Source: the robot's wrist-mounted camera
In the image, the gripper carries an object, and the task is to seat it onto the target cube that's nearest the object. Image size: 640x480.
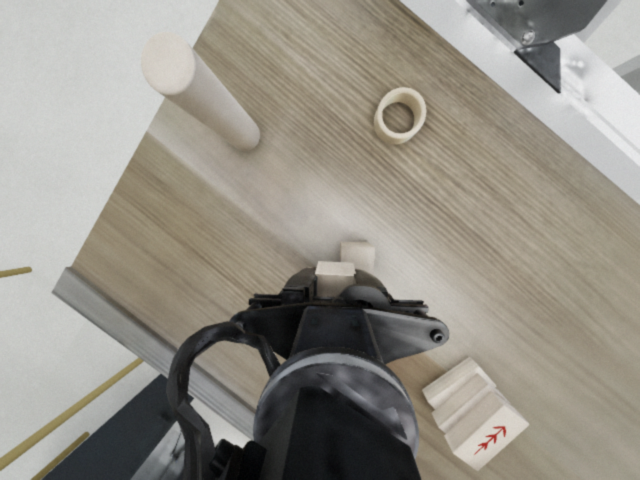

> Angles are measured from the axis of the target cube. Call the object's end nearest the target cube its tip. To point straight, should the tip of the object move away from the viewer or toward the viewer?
away
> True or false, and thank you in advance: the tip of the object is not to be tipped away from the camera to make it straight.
False
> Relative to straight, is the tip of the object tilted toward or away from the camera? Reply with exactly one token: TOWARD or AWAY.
TOWARD
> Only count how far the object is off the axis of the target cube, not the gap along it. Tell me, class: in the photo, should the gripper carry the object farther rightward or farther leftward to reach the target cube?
It should carry it farther rightward.
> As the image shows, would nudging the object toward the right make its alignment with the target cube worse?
No
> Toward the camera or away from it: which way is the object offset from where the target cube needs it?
Away
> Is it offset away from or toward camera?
Away
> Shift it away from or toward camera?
Toward
